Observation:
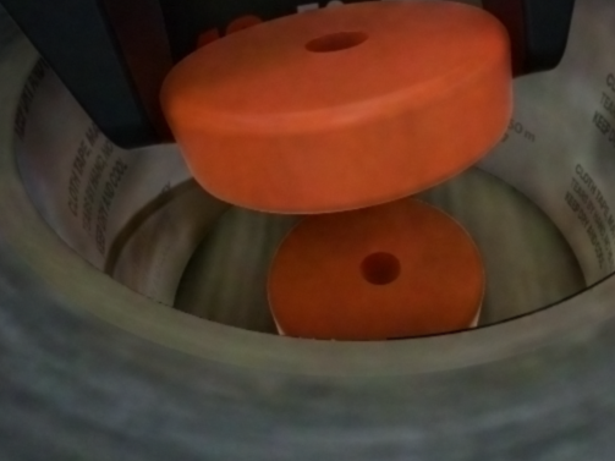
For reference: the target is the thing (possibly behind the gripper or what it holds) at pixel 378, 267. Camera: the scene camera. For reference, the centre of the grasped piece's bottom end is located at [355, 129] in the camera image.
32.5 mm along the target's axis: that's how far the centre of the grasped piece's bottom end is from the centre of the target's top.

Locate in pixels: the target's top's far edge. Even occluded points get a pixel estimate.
[372, 190]
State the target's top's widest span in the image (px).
218
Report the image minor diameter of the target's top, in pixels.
174
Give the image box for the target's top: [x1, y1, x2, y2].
[267, 190, 485, 366]
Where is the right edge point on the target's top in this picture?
[484, 259]
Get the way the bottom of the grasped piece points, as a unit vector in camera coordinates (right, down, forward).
[0.11, 0.78, 0.61]
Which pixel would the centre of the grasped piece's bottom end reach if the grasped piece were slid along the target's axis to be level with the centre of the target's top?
[368, 286]
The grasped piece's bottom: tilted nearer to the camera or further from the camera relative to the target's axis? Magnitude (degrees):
14 deg nearer
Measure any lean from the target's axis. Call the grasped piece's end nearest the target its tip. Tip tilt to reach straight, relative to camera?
14° away from the camera.
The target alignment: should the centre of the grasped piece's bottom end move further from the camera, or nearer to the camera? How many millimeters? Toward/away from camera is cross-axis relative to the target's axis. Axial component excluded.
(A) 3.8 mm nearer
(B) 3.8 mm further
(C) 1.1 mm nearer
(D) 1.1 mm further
B
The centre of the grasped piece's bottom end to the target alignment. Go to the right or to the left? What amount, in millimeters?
1.8 mm right
